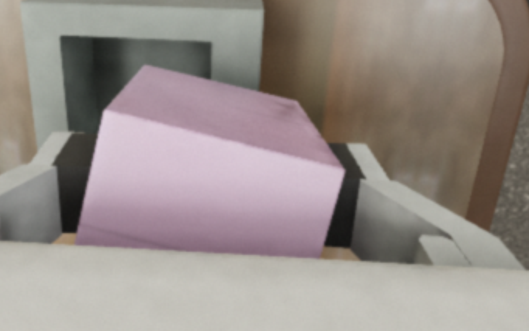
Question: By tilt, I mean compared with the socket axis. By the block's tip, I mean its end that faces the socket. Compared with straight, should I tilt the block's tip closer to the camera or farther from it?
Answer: Closer to the camera.
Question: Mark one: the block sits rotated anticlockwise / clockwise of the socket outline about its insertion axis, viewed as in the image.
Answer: clockwise
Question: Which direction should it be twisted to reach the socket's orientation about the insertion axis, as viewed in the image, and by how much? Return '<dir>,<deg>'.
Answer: counterclockwise,11.9
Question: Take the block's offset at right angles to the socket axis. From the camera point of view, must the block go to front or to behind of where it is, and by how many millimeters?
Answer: To front, 3 mm
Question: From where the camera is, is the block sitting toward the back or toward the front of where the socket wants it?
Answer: back
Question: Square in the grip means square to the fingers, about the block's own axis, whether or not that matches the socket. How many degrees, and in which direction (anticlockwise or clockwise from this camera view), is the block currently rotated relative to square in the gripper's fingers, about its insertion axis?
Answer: 11.9°, clockwise
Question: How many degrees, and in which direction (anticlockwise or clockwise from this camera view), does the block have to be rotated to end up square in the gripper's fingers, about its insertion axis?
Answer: 11.9°, anticlockwise
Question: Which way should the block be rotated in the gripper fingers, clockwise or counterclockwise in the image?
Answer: Counterclockwise
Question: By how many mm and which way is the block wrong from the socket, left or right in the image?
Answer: 25 mm right
